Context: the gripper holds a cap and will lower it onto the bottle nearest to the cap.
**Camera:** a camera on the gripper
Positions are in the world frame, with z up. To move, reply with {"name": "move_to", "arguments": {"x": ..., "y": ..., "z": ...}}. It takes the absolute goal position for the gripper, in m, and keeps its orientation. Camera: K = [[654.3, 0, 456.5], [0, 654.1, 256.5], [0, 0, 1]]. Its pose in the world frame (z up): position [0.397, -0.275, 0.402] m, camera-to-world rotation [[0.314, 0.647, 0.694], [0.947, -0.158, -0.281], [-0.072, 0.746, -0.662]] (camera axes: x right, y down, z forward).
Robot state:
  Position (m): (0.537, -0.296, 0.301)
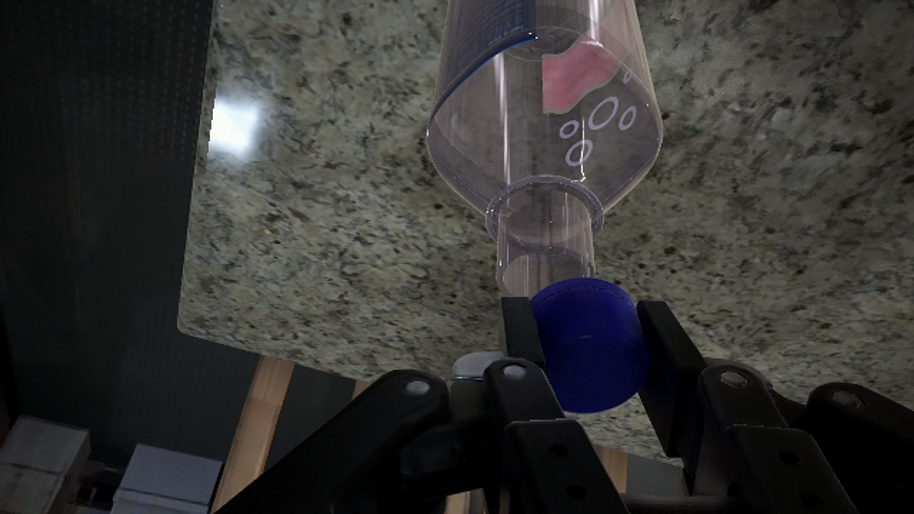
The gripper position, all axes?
(0.537, -0.296, 0.301)
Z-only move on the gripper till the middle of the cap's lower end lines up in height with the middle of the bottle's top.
{"name": "move_to", "arguments": {"x": 0.537, "y": -0.296, "z": 0.295}}
